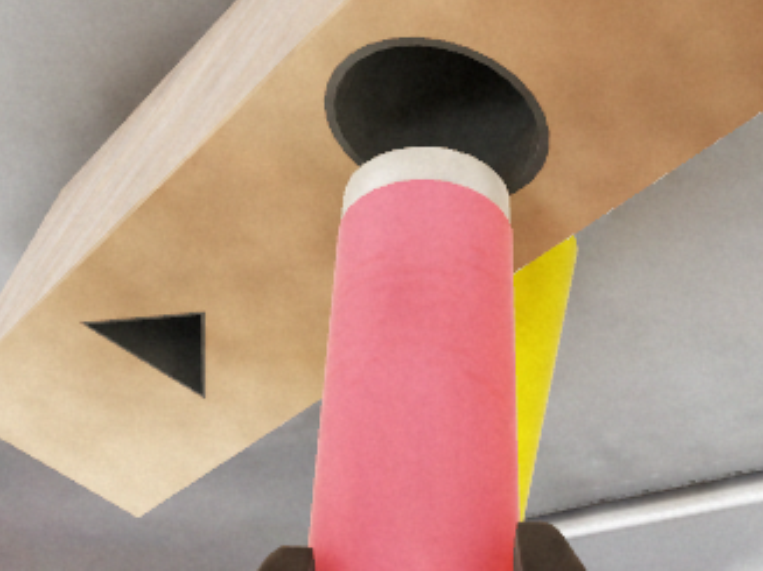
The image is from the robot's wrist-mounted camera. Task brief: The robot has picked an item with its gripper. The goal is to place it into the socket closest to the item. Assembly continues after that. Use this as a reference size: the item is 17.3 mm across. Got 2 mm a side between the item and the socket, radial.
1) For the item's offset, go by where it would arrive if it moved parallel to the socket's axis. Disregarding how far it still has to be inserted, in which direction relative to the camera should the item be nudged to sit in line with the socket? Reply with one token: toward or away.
toward

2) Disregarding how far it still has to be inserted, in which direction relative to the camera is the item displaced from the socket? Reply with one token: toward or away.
away

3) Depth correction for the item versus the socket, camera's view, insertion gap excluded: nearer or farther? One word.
nearer

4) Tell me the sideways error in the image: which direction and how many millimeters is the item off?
Right, 1.5 mm

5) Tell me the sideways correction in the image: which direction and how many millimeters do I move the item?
Left, 1.5 mm

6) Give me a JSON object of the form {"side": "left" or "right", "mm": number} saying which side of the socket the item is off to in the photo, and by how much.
{"side": "right", "mm": 1.5}

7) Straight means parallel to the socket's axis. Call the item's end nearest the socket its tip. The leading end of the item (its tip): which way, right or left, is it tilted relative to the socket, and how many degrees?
Left, 12°

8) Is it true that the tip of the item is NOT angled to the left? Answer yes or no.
no

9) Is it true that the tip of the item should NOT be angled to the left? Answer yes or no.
yes
